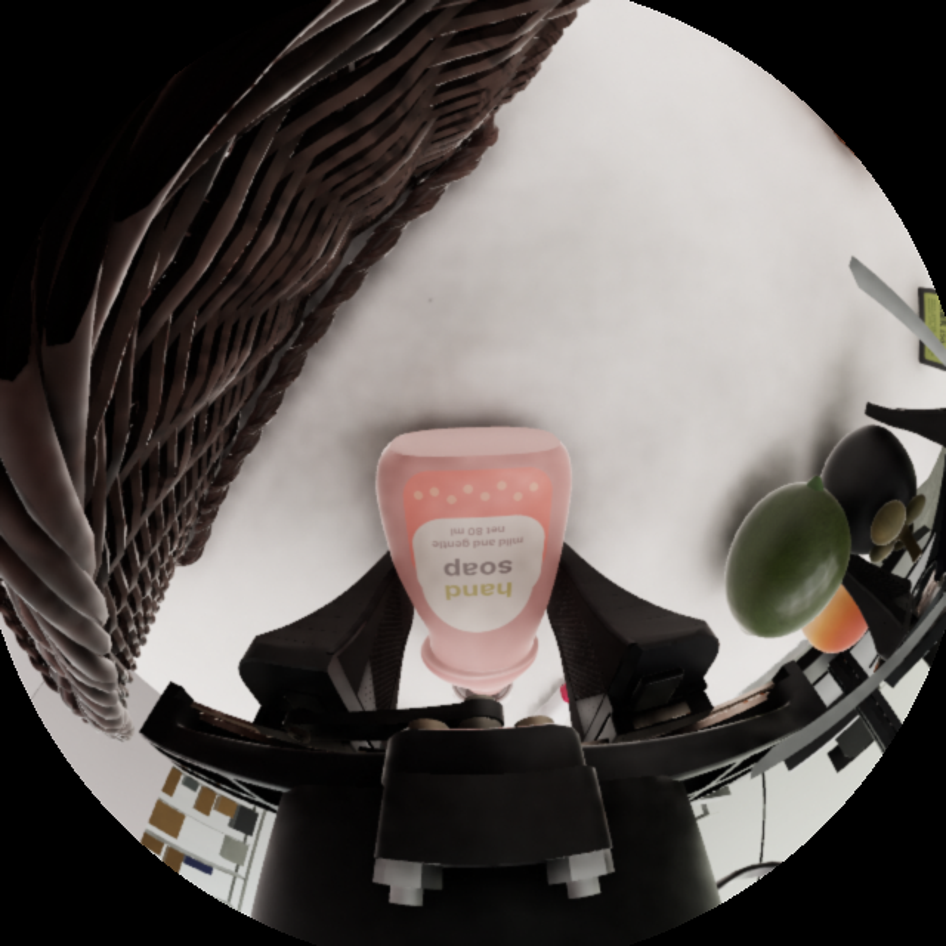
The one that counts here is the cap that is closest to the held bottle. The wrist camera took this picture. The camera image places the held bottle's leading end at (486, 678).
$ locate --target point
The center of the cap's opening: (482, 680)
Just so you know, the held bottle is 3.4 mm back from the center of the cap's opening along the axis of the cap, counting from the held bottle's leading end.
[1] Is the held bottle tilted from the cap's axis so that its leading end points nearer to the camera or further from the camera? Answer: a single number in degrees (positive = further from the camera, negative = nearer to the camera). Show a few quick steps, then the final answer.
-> Leading end at (486, 678)
50 mm back along its center line: (486, 602)
If it were straight, that would be at (486, 600)
The difference has a component of 1.4 px nearer to the camera
At about 1.89 px/mm, that's 1.4 / 1.89 = 0.7 mm
Its rear end leans asin(0.7 / 50) = 1° that way, so its leading end points further from the camera
Answer: 1
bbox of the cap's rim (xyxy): [456, 660, 508, 701]
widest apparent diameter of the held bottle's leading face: 42 px
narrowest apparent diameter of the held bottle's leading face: 33 px
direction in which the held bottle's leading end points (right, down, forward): [0.02, 0.92, 0.38]
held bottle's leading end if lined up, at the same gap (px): (482, 676)
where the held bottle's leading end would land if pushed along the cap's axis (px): (486, 682)
